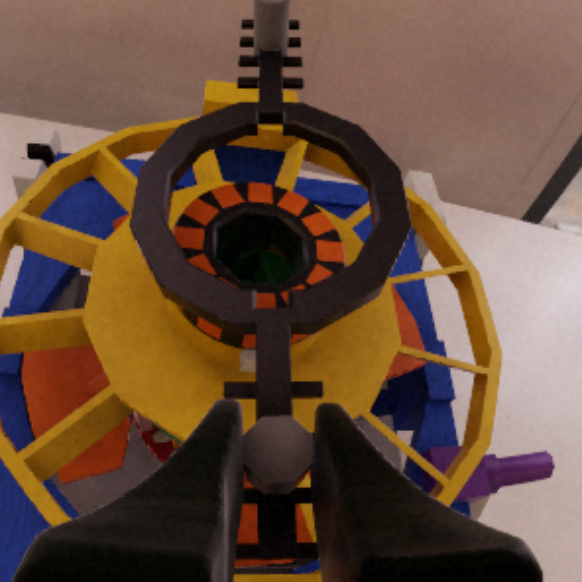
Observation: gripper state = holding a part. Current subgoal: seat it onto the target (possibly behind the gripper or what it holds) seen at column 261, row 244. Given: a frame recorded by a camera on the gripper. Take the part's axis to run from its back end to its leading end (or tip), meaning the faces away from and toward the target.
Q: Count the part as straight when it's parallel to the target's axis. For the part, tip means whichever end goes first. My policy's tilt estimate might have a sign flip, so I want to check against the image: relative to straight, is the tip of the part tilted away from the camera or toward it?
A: The tip is tilted away from the camera.
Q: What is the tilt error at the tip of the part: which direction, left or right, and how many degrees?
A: Right, 8°
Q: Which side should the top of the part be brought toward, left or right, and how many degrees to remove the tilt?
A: Right, 8°
